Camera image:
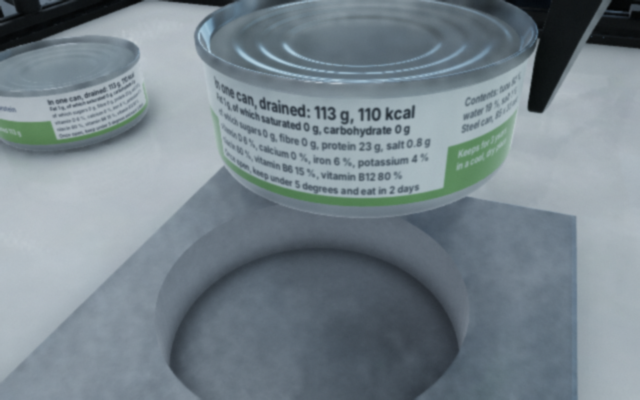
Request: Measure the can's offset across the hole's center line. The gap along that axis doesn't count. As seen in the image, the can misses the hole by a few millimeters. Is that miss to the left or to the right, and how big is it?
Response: To the right, 14.5 mm

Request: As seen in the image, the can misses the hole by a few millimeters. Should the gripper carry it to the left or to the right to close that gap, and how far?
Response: To the left, 14.5 mm

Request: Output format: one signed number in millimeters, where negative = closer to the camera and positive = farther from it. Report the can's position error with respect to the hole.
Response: 30.8

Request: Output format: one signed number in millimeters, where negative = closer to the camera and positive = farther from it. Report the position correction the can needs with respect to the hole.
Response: -30.8
